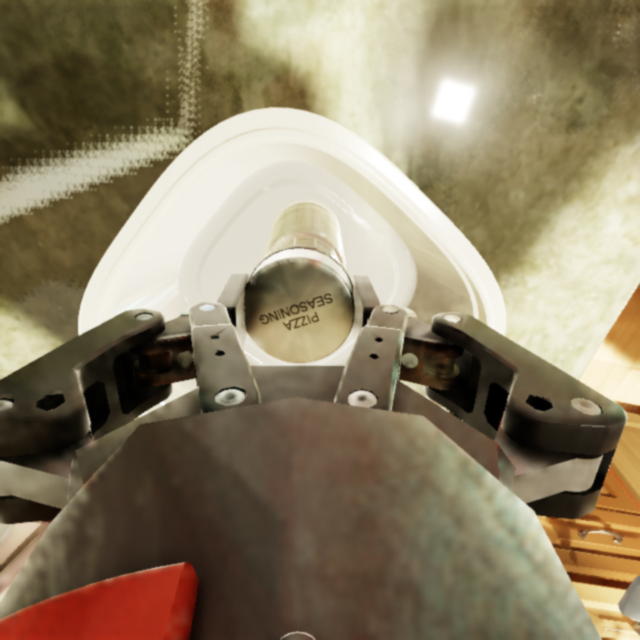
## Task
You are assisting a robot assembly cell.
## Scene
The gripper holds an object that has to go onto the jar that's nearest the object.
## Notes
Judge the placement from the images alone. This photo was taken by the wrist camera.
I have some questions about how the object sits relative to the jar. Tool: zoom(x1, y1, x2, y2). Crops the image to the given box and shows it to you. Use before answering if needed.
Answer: zoom(210, 160, 410, 360)
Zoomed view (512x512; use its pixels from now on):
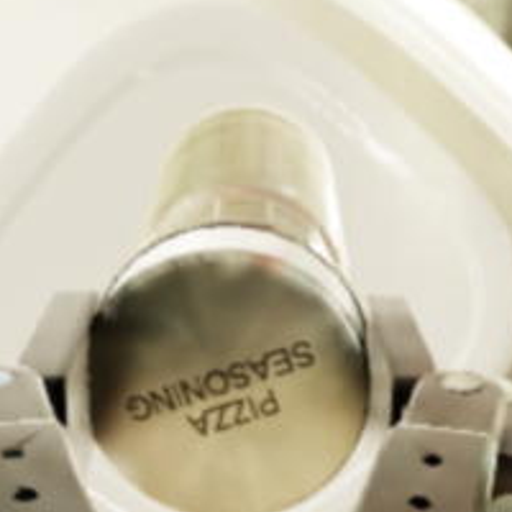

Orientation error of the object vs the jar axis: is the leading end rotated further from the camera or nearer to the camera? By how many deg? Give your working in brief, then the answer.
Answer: If it were straight, the object would be seen about 25° from end-on
It's seen about 20° from end-on
Its back end leans 25 - 20 = 5° nearer to the camera, so its leading end points further from the camera
Final answer: 5° further

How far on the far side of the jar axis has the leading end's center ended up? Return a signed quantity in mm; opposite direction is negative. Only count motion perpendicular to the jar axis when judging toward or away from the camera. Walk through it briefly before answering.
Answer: Leading end at x=231, y=359, jar at x=237, y=314
Gap along the axis ≈ 24.5 mm
Pushed straight on, it lands at x=235, y=301
Its miss has a component of 12.6 px nearer to the camera
Scale that way ≈ 5.16 px/mm
Offset = 12.6 / 5.16 = 2.4 mm
Final answer: -2.4

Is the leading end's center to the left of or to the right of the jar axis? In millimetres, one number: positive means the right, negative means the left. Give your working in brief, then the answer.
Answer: Leading end at x=231, y=359, jar at x=237, y=314
Gap along the axis ≈ 24.5 mm
Pushed straight on, it lands at x=235, y=301
Its miss has a component of 2.8 px to the left
Scale that way ≈ 5.57 px/mm
Offset = 2.8 / 5.57 = 0.5 mm
Final answer: -0.5
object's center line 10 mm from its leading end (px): x=227, y=381
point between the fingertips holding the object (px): x=226, y=349
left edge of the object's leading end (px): x=91, y=346
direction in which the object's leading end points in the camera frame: [0.02, -0.38, 0.93]
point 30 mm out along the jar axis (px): x=232, y=388
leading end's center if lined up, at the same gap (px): x=233, y=373
